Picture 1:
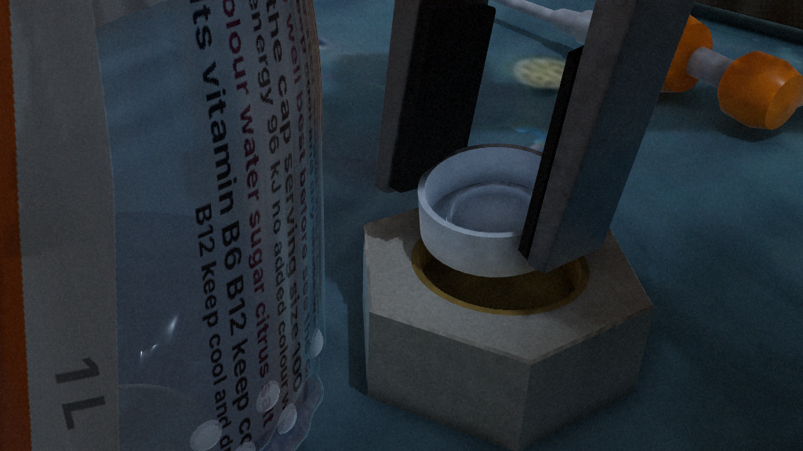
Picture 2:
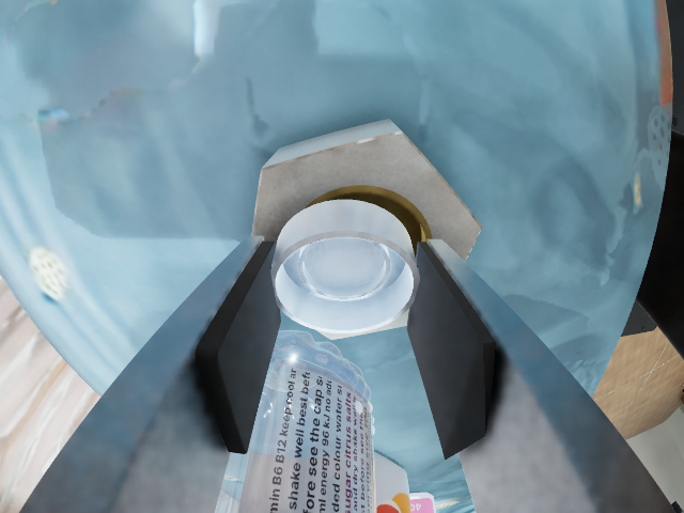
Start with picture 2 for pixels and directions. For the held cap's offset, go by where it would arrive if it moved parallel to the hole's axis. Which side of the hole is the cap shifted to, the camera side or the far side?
The camera side, 3.5 mm.

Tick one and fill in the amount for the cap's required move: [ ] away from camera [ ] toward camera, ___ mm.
Away from camera, 3.5 mm

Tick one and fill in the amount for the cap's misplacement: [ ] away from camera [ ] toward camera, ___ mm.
Toward camera, 3.5 mm

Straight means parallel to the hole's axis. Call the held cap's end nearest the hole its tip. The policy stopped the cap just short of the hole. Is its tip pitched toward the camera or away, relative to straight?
Its tip is pitched toward the camera.

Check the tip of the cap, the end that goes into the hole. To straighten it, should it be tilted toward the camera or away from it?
Away from it

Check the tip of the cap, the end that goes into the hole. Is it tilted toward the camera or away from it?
Toward the camera

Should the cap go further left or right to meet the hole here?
right
